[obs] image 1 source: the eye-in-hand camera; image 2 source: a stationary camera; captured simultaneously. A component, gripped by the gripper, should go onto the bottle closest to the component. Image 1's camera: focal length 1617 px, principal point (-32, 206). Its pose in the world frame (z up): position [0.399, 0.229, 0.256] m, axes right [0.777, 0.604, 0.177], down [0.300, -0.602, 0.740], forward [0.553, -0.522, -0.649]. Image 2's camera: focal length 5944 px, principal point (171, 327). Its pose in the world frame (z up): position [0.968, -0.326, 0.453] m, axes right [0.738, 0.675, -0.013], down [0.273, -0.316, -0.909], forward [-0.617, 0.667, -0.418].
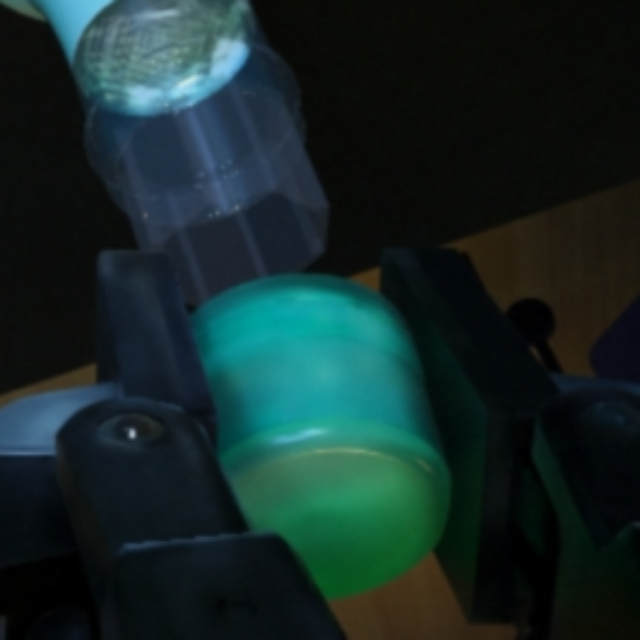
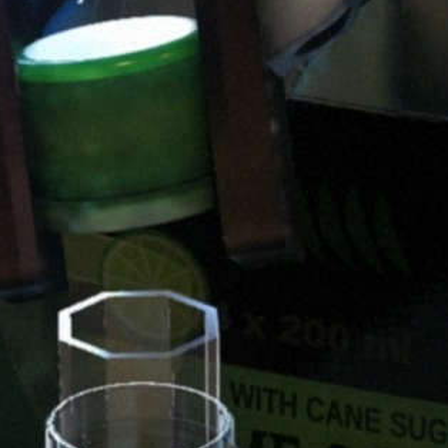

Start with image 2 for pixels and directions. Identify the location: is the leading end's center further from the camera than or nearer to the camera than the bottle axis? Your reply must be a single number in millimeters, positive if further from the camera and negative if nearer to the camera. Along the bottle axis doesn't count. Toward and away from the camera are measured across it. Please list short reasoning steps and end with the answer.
Image 2: leading end at (137, 204), bottle at (138, 324)
Image 1: leading end at (285, 366), bottle at (239, 248)
Let g be the gap along the axis, d the offset away from image 2's camera, and s the offset to the right in image 2
s ≈ 0.2 mm
In image 2 it looks 14.4 mm out along the axis: 0.91 g + 0.42 d = 14.4
In image 1 it looks 12.7 mm out along the axis: 0.81 g - 0.57 d + 0.15 s = 12.7
Solving: g = 15.8 mm, d = 0.2 mm
=> +0.2

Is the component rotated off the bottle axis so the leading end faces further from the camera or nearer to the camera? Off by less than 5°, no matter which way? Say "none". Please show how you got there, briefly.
If it were straight, the component would be seen about 67° from end-on
It's seen about 77° from end-on
Its back end leans 77 - 67 = 10° further from the camera, so its leading end points nearer to the camera
=> nearer

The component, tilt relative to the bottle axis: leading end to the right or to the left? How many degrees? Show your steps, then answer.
Leading end at (137, 204)
20 mm back along its center line: (110, 43)
If it were straight, that would be at (135, 50)
The difference has a component of 24.9 px to the left
At about 8.37 px/mm, that's 24.9 / 8.37 = 3.0 mm
Its back end leans asin(3.0 / 20) = 9° that way, so its leading end points to the right
=> right, 9°
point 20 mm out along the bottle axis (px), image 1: (296, 400)
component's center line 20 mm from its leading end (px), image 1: (321, 521)
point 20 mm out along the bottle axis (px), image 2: (135, 172)
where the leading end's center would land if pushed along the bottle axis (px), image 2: (139, 324)
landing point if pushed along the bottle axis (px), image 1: (240, 247)
